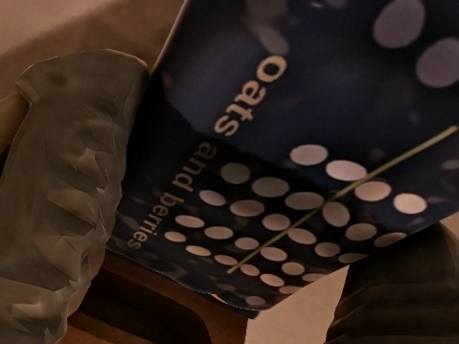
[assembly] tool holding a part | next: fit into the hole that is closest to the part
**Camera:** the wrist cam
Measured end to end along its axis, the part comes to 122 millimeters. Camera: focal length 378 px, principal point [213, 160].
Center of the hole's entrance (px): [128, 305]
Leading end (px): [163, 279]
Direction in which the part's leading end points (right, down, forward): [-0.45, 0.54, 0.71]
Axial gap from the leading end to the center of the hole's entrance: 15 mm
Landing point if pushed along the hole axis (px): [144, 293]

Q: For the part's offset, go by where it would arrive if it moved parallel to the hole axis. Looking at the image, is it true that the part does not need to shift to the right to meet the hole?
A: Yes

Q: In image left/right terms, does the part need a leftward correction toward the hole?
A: Yes

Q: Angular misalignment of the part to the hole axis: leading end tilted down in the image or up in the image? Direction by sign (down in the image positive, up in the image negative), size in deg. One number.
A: -1

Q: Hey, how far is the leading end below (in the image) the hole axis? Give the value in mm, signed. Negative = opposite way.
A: -5

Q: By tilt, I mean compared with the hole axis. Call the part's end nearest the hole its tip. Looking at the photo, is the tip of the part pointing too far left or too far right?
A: It's pointing too far right.

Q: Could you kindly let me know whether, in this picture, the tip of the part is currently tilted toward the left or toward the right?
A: The tip is tilted toward the right.
